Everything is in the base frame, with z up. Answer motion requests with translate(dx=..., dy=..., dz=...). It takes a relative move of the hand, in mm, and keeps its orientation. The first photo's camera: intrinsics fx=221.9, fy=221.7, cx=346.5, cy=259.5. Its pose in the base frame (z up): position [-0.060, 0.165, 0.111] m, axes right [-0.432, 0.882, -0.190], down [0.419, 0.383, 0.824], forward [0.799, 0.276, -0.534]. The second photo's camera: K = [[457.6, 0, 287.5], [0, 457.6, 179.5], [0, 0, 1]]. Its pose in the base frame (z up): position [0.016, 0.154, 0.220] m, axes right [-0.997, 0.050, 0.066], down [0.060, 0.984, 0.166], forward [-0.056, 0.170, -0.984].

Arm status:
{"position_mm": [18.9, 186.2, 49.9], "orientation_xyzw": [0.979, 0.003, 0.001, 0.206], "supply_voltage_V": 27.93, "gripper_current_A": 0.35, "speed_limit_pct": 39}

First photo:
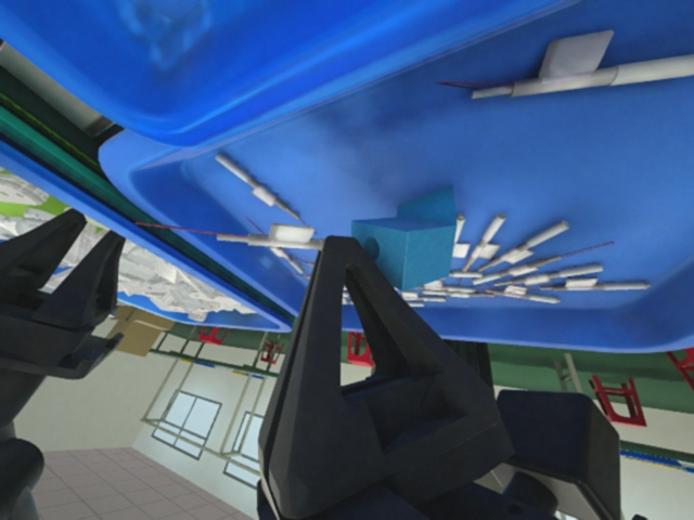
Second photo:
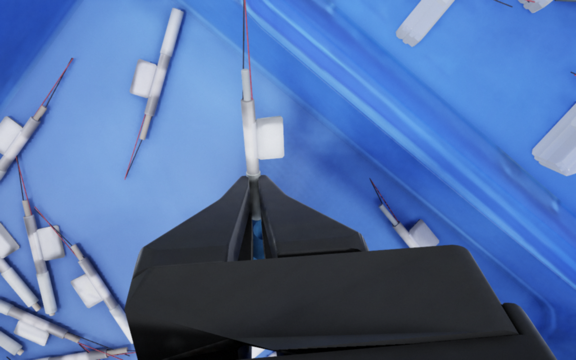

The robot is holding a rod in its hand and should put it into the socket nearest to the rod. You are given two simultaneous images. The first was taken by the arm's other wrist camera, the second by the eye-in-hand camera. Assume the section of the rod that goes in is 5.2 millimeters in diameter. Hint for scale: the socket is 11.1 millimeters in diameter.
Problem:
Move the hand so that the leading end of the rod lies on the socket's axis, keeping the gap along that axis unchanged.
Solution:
translate(dx=-3.8, dy=1.9, dz=2.7)
